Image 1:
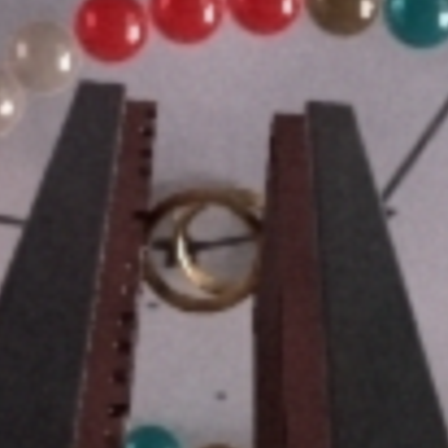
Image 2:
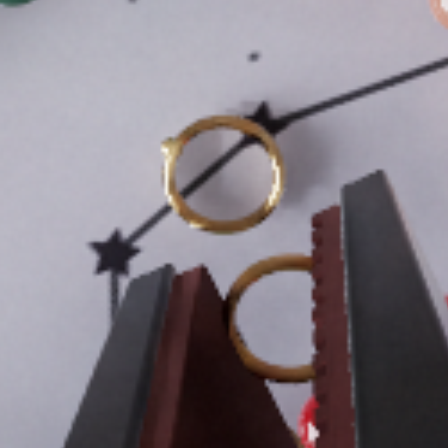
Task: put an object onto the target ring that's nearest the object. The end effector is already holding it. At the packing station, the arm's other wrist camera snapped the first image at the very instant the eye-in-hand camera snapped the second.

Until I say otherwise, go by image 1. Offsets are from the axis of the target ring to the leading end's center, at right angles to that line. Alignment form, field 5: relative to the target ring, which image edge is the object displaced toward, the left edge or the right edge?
Left edge

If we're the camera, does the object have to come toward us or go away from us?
away from us

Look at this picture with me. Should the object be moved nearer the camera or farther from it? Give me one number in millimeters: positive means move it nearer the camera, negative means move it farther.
-9.7 mm

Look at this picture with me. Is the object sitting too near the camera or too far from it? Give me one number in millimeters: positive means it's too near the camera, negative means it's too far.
+9.7 mm
